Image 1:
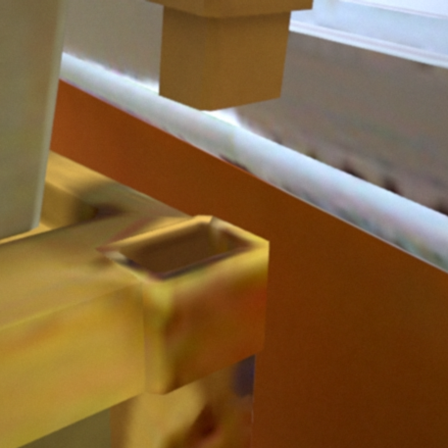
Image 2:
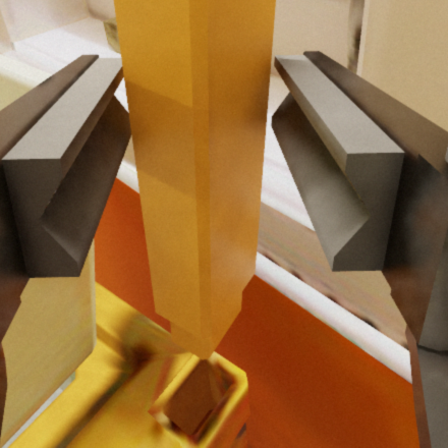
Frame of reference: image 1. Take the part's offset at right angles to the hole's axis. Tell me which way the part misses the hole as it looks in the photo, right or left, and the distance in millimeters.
Right, 8.4 millimeters
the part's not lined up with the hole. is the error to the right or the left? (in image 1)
to the right
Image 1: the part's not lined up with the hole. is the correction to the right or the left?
to the left
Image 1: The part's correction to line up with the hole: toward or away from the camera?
Toward
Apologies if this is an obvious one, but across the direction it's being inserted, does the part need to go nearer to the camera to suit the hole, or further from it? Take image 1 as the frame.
nearer
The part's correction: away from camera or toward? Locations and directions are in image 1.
Toward the camera.
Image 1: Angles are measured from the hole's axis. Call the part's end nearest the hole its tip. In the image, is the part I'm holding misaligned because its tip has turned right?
No
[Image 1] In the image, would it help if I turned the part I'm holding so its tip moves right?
Yes
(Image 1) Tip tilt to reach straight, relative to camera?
2° toward the camera.
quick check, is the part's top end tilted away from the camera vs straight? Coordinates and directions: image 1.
no
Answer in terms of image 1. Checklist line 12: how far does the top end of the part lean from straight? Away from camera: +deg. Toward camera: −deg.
-2°
